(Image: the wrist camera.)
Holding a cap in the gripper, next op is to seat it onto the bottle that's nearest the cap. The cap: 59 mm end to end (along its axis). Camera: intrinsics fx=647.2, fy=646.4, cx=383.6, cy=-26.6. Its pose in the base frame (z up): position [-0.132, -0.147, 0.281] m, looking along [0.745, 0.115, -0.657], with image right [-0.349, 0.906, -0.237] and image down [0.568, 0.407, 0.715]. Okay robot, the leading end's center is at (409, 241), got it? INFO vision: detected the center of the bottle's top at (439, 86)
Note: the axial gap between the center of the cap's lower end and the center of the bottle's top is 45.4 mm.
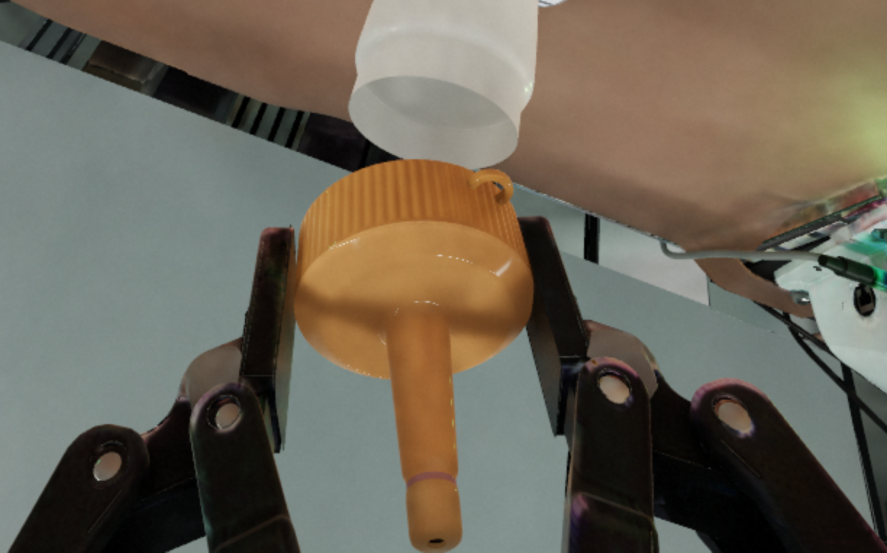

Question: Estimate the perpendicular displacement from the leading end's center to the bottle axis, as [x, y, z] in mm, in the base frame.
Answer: [0.8, -0.8, 0.0]
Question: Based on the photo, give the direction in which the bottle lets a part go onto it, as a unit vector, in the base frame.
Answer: [0.00, 0.00, -1.00]
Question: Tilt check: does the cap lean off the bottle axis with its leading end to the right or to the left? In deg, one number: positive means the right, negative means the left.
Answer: -14.1
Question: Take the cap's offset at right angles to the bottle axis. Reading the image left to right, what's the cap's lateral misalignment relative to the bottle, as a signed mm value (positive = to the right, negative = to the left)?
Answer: +1.0 mm
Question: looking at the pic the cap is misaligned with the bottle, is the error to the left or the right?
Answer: to the right
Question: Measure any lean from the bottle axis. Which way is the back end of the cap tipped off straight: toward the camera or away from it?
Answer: The back end is tipped toward the camera.
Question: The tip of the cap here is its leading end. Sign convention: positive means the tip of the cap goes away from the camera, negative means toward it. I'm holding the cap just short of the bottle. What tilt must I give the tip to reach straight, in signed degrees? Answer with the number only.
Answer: -21.5
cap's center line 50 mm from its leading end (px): (430, 478)
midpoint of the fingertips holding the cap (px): (409, 243)
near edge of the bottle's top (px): (450, 34)
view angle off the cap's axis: 50.0°
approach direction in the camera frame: [0.24, -0.72, 0.66]
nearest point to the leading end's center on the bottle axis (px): (405, 240)
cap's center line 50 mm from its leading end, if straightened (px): (353, 498)
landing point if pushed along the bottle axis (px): (442, 86)
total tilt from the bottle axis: 25.6°
